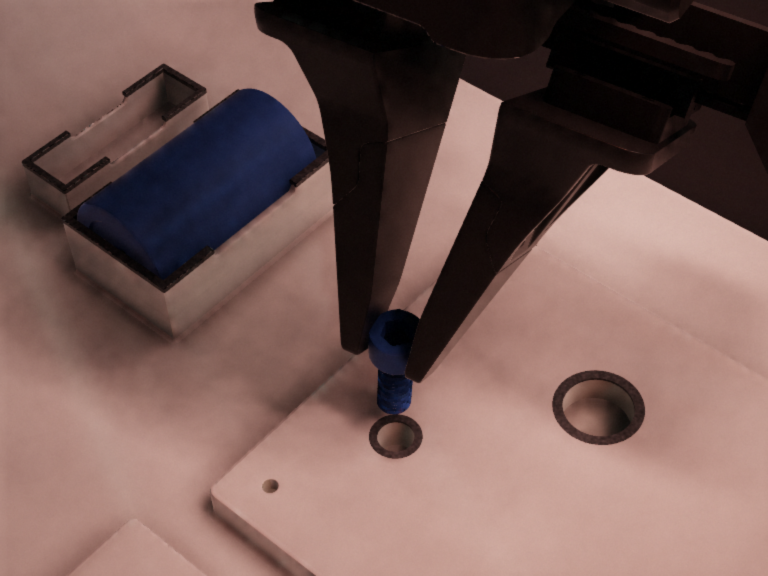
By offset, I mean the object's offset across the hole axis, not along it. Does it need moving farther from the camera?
No.
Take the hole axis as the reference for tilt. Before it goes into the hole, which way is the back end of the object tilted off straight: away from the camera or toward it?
The back end is tilted 3° toward the camera.
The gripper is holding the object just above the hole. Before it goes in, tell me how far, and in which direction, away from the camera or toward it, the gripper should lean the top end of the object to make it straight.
3 degrees, away from the camera
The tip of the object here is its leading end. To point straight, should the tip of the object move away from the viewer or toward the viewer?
toward
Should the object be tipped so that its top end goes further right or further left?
left
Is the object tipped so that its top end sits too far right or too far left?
right
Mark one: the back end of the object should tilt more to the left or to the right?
left
